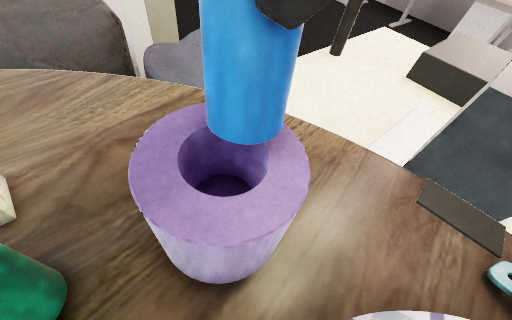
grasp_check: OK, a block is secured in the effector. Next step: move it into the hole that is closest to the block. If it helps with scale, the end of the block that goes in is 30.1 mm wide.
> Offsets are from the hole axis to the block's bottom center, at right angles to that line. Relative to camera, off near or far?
Far
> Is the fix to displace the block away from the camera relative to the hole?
No
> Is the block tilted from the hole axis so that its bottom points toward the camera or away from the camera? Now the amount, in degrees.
8.6 degrees toward
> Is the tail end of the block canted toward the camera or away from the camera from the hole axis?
Away
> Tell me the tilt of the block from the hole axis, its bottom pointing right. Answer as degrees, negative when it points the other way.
1.7
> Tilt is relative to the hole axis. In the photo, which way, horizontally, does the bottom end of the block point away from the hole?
Right
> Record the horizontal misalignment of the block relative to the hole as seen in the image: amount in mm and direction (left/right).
7 mm right
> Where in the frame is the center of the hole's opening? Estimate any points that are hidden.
x=224, y=156
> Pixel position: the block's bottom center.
x=244, y=121
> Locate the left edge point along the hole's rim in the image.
x=177, y=152
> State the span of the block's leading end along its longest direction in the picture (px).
76
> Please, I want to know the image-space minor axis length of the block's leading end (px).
42
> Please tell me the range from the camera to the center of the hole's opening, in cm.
8.4 cm
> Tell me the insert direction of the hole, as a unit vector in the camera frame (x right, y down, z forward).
[-0.13, 0.62, 0.78]
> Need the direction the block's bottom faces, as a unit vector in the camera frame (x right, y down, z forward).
[-0.10, 0.73, 0.68]
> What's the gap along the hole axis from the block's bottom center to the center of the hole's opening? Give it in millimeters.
4 mm
